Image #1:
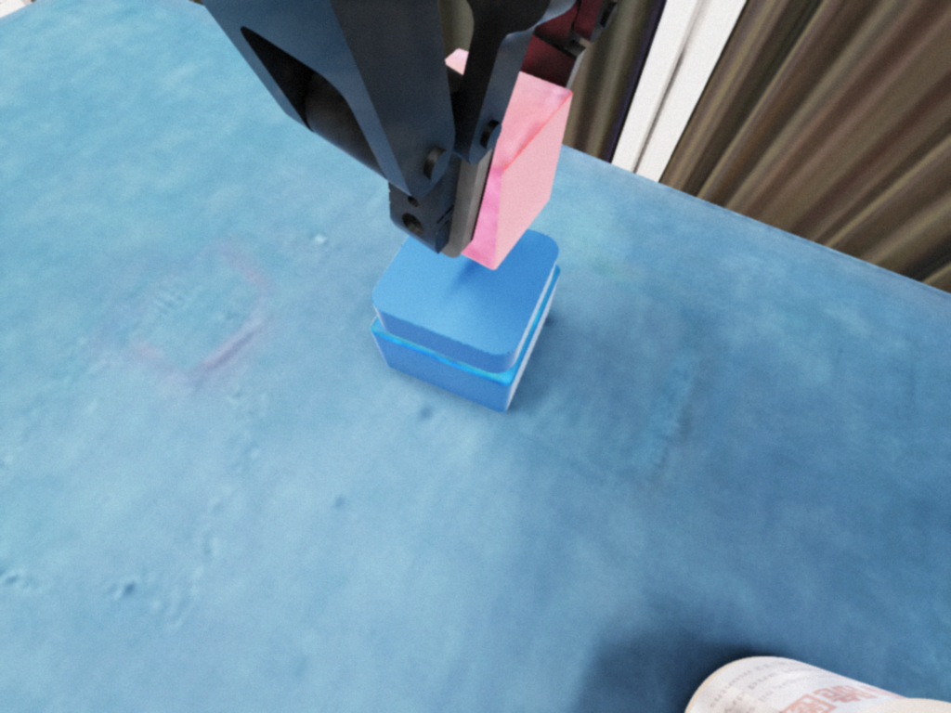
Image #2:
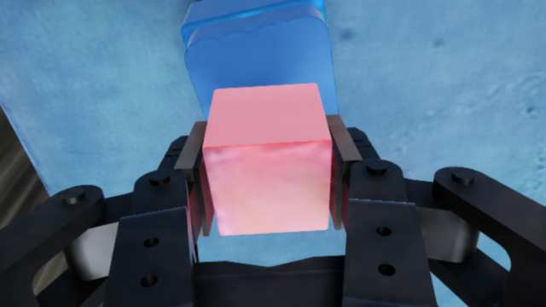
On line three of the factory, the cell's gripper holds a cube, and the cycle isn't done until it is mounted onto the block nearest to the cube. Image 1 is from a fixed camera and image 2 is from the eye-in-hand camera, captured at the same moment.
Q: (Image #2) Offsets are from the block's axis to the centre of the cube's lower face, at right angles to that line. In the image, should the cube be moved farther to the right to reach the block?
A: Yes
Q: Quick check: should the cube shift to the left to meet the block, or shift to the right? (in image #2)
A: It should shift to the right.
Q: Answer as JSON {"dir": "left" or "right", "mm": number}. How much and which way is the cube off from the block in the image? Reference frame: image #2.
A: {"dir": "left", "mm": 0.7}
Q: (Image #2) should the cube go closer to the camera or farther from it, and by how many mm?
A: farther from the camera, 3.4 mm
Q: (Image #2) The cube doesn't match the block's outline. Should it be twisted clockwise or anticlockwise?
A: anticlockwise
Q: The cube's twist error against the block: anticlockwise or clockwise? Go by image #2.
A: The twist error is clockwise.
